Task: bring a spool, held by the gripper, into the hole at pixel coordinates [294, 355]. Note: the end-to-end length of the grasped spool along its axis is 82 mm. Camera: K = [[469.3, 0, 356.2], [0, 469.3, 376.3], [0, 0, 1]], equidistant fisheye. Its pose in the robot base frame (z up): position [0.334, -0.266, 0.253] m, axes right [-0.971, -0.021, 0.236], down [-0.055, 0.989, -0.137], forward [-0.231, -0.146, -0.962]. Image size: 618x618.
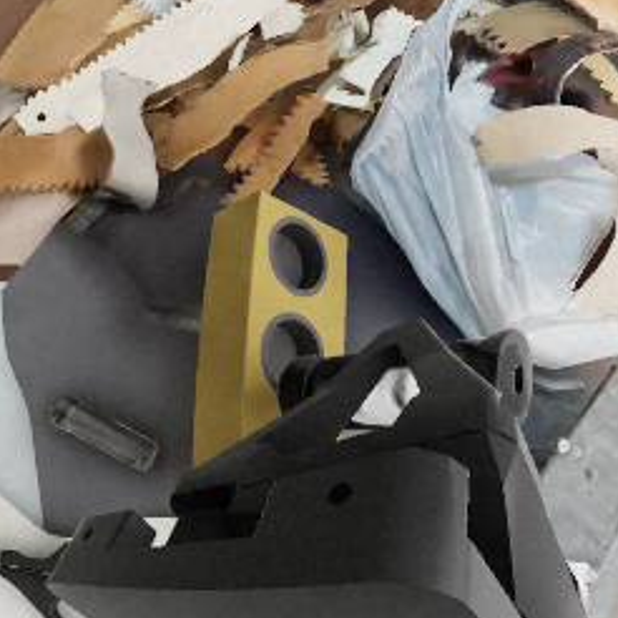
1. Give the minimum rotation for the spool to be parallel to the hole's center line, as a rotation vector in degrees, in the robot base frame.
[1, -4, 1]
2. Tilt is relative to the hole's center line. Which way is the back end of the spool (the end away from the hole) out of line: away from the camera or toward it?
Toward it
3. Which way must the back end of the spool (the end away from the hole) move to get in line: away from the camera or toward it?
Away from the camera
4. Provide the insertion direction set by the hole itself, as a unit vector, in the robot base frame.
[0.62, 0.00, -0.78]
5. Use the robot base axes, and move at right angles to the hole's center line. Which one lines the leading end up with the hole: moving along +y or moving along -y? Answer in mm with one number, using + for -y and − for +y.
19
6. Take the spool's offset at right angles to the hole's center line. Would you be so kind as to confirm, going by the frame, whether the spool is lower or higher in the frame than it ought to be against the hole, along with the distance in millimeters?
Lower, 16 mm
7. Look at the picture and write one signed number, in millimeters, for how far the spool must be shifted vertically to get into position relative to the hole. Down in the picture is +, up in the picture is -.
-16 mm
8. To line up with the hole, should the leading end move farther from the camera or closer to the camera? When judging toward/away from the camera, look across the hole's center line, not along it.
farther
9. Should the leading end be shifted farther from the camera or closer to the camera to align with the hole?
farther
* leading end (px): [305, 394]
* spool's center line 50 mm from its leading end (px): [419, 387]
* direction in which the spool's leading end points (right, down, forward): [-0.74, 0.07, 0.67]
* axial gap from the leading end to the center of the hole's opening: 21 mm
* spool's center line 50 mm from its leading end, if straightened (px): [425, 386]
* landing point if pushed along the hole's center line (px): [267, 397]
